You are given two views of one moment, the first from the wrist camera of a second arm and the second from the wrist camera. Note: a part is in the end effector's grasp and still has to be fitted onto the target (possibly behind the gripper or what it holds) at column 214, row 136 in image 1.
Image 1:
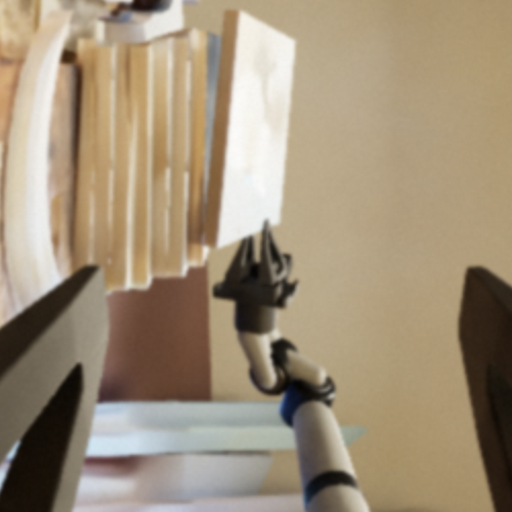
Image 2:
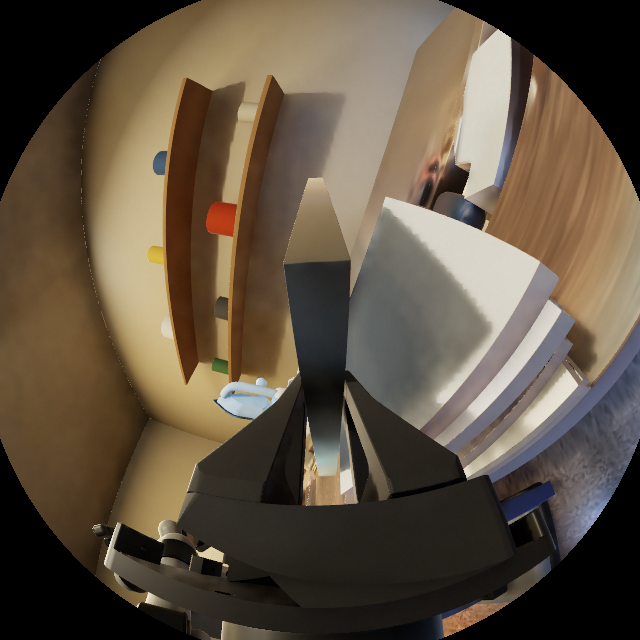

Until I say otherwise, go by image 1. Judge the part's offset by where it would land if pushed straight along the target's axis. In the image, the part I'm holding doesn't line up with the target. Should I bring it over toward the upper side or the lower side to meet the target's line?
lower
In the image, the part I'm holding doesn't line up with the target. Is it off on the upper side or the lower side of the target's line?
upper
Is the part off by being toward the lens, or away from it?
Toward the lens, 8.2 mm.
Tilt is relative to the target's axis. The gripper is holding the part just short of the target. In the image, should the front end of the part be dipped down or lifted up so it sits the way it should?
down
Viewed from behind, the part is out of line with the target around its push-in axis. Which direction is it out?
Clockwise
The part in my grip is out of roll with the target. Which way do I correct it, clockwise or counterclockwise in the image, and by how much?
Counterclockwise, by 6°.
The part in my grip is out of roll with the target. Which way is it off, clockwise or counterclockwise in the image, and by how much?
Clockwise, by 6°.
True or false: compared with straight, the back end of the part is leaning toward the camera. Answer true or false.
true
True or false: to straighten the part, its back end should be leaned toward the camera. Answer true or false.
false
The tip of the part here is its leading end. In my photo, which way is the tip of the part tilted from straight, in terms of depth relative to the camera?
Away from the camera
